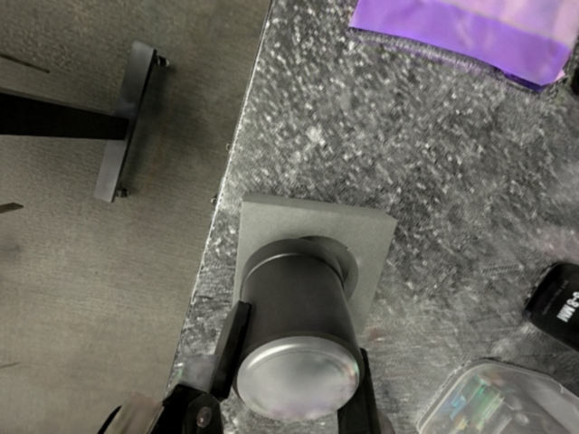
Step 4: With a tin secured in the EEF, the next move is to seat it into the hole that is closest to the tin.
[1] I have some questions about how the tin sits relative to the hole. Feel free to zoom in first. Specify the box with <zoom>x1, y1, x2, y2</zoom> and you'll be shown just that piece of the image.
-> <zoom>150, 144, 440, 434</zoom>
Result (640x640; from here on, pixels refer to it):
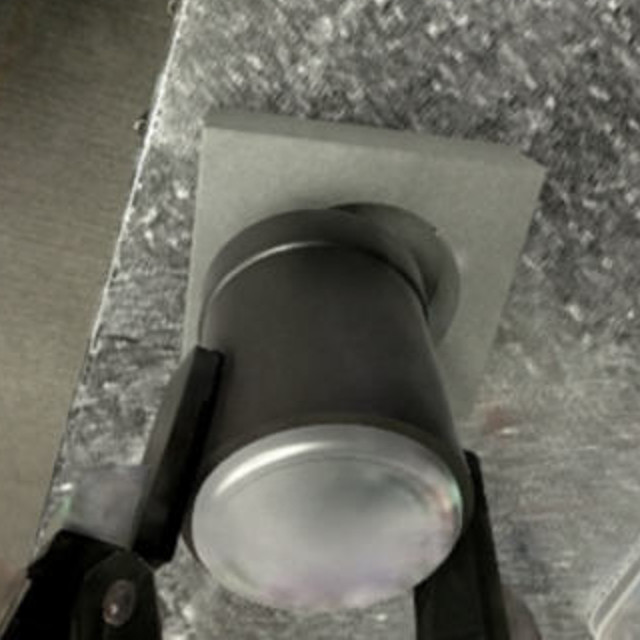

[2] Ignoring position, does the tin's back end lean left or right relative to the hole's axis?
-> Left

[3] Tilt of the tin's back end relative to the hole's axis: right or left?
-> Left

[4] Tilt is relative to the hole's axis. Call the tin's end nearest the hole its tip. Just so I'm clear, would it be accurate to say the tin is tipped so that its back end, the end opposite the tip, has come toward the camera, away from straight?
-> No

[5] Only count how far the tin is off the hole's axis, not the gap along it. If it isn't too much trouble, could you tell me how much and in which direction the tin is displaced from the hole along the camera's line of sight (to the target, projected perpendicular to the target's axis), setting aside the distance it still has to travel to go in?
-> 11.2 mm toward the camera

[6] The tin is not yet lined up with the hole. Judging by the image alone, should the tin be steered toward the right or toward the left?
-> Toward the right

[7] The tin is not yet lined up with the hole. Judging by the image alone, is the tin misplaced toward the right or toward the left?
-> Toward the left

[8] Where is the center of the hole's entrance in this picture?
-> x=356, y=302

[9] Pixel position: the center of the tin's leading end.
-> x=312, y=305

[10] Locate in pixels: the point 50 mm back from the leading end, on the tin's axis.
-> x=323, y=440

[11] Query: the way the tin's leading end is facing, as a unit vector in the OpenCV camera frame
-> [-0.04, -0.39, 0.92]

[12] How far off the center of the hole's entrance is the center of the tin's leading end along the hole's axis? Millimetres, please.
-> 10.0 mm

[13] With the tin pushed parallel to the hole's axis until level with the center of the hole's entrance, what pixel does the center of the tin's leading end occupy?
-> x=308, y=289

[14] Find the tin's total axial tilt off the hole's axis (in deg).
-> 7°
